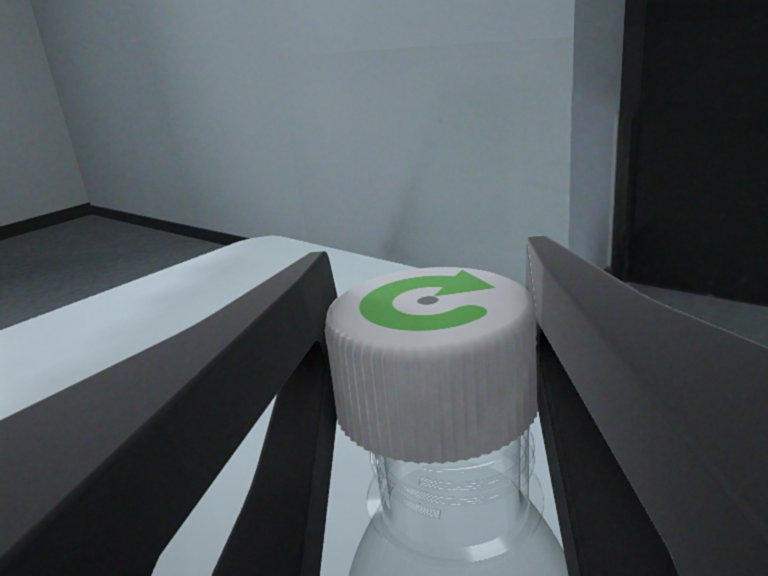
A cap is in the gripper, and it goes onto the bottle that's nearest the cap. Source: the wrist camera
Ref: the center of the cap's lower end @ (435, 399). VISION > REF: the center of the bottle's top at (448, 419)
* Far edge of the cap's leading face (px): (433, 352)
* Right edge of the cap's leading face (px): (538, 394)
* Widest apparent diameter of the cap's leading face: 203 px
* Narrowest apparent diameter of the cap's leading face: 111 px
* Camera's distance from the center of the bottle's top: 11.1 cm
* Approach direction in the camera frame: [0.09, 0.91, 0.40]
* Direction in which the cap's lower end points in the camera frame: [0.10, 0.93, 0.36]
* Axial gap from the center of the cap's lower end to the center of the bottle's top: 10.2 mm
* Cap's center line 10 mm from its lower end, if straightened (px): (431, 343)
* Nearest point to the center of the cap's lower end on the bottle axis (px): (445, 370)
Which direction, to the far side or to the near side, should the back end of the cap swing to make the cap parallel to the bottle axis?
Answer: Near side
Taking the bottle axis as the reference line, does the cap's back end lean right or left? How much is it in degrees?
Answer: 0°
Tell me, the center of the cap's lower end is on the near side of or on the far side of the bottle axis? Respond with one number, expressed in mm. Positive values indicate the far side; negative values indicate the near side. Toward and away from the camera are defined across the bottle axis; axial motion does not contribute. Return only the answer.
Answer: -8.7
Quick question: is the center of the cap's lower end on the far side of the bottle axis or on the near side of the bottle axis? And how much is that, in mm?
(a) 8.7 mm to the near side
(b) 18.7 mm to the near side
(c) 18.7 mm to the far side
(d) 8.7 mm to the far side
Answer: a
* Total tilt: 2°
